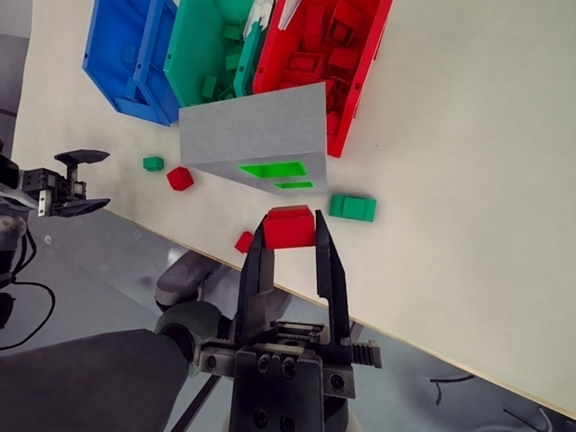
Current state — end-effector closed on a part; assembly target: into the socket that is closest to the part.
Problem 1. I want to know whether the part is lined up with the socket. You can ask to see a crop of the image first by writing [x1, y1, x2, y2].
[210, 90, 390, 270]
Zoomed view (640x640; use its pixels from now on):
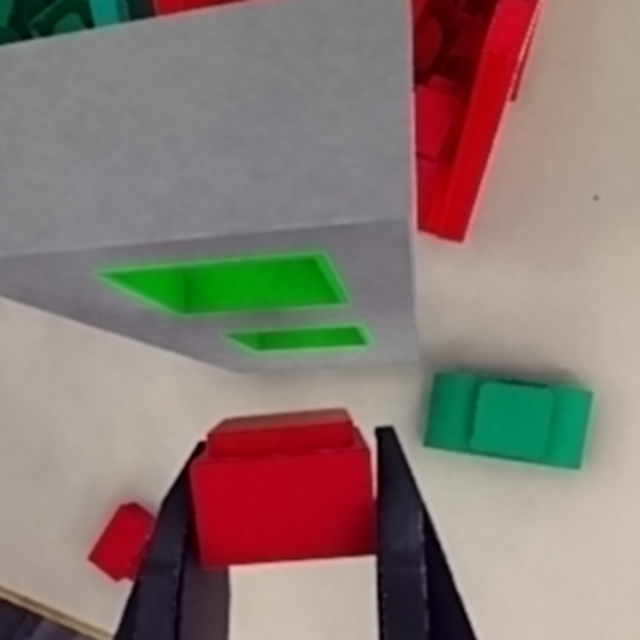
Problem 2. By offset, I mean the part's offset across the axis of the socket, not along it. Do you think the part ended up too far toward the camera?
Yes
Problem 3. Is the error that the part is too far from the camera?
No
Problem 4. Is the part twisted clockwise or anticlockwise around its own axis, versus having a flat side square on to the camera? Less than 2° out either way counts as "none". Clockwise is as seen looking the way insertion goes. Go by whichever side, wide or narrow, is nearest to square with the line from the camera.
Anticlockwise
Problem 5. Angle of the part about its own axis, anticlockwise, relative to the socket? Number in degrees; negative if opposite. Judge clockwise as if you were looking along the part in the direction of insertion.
-9
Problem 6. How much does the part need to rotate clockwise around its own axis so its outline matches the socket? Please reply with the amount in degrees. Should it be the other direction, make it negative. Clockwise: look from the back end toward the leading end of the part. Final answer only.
-9
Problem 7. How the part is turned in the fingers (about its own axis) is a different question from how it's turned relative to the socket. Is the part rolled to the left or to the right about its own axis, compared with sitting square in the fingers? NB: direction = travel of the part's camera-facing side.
Right
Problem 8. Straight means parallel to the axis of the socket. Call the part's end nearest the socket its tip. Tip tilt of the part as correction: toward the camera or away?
As correction, the tip should be tilted 8° away from the camera.
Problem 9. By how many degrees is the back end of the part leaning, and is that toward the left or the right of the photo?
5°, toward the right.
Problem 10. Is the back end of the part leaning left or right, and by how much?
Right, 5°
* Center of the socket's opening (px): x=237, y=290
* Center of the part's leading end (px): x=281, y=419
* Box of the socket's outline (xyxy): [106, 256, 341, 313]
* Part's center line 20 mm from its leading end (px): x=291, y=519
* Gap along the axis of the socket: 25.3 mm
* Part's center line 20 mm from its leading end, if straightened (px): x=283, y=523
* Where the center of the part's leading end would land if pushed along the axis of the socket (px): x=279, y=286
